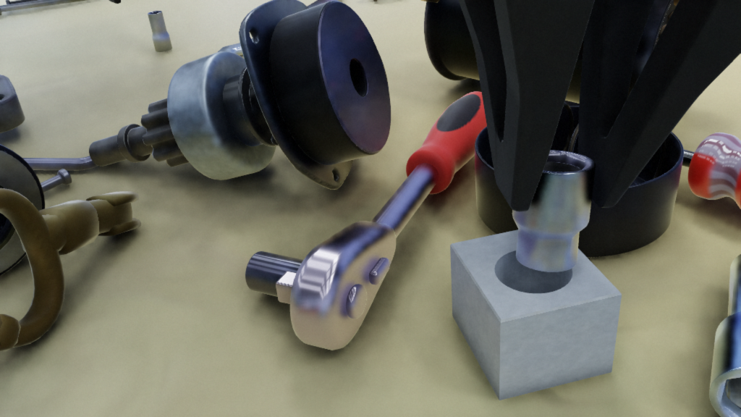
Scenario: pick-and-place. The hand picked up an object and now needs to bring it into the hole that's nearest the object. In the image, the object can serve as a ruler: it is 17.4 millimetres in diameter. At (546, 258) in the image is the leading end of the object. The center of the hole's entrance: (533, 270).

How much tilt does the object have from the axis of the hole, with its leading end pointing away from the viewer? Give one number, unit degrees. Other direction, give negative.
-9
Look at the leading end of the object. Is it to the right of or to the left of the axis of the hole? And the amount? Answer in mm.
2.9 mm right
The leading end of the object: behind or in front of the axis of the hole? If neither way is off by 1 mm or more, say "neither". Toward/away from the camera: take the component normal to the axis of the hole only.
Behind
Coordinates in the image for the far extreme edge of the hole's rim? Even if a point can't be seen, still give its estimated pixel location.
(534, 249)
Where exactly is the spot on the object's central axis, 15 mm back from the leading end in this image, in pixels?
(551, 200)
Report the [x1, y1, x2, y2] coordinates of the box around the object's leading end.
[515, 246, 576, 272]
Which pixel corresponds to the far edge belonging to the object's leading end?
(546, 246)
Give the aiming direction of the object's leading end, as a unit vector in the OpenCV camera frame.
[0.01, 0.93, 0.37]
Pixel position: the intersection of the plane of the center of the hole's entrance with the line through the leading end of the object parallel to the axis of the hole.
(545, 263)
